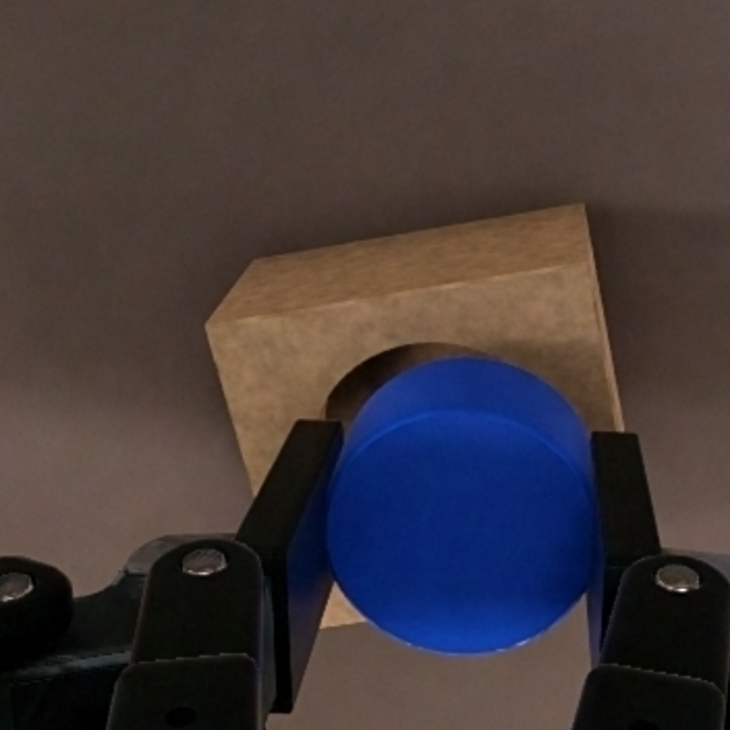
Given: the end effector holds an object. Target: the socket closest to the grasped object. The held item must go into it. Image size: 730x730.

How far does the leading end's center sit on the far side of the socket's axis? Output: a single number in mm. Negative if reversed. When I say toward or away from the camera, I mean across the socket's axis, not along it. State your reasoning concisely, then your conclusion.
Leading end at [468, 476], socket at [436, 456]
Gap along the axis ≈ 8.6 mm
Pushed straight in, it lands at [472, 447]
Its miss has a component of 14.0 px closer to the camera
Scale that way ≈ 5.7 px/mm
Offset = 14.0 / 5.7 = 2.5 mm
=> -2.5
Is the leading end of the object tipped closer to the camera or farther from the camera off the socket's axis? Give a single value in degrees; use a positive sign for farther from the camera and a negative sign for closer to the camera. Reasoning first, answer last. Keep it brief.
Leading end at [468, 476]
10 mm back along its center line: [464, 510]
If it were straight, that would be at [463, 513]
The difference has a component of 2.4 px closer to the camera
At about 6.24 px/mm, that's 2.4 / 6.24 = 0.4 mm
Its tail end leans asin(0.4 / 10) = 2° that way, so its leading end points farther from the camera
=> 2
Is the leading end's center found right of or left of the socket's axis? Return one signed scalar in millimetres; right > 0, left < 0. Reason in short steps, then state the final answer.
Leading end at [468, 476], socket at [436, 456]
Gap along the axis ≈ 8.6 mm
Pushed straight in, it lands at [472, 447]
Its miss has a component of 34.8 px right
Scale that way ≈ 6.4 px/mm
Offset = 34.8 / 6.4 = 5.4 mm
=> 5.4
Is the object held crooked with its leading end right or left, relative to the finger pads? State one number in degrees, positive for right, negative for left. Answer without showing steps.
0
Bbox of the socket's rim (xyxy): [312, 342, 559, 562]
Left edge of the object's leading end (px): [342, 455]
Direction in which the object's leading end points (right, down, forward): [0.03, -0.26, 0.97]
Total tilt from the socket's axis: 2 degrees
